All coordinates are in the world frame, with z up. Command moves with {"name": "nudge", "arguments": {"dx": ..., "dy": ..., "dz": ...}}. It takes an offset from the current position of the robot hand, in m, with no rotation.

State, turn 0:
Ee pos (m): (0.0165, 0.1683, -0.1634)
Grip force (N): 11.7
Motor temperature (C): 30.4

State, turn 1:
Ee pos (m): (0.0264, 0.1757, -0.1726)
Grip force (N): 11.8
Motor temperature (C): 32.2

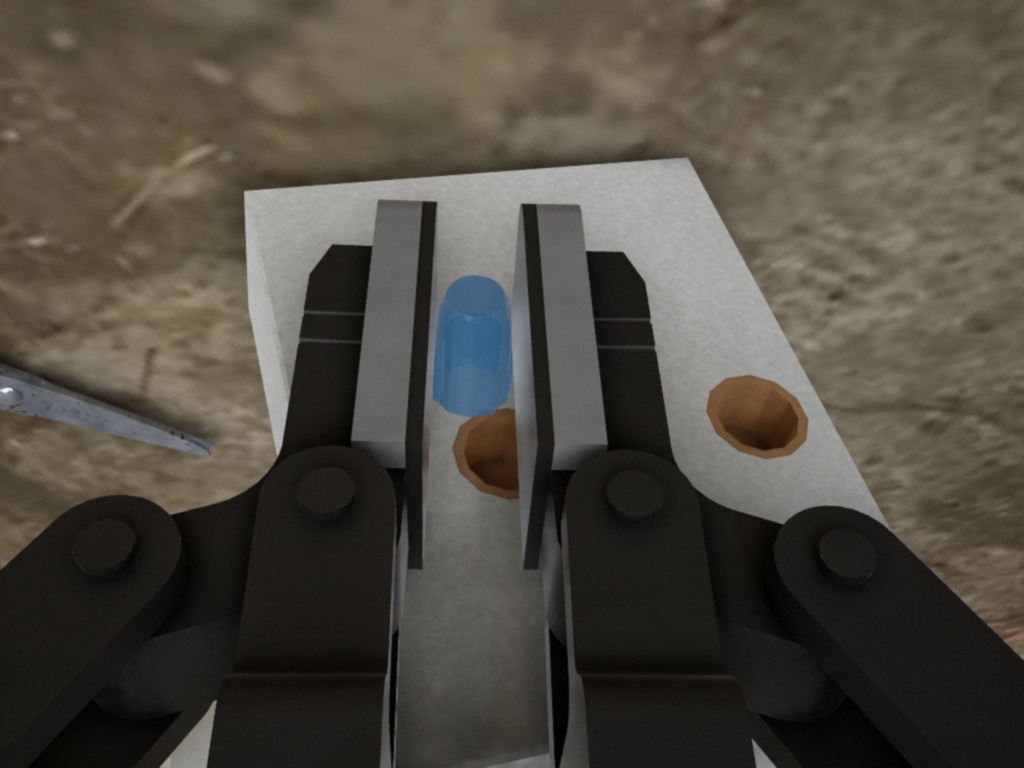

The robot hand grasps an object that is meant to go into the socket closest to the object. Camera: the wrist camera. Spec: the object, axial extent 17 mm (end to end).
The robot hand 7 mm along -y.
{"name": "nudge", "arguments": {"dx": 0.0000, "dy": -0.0070, "dz": 0.0000}}
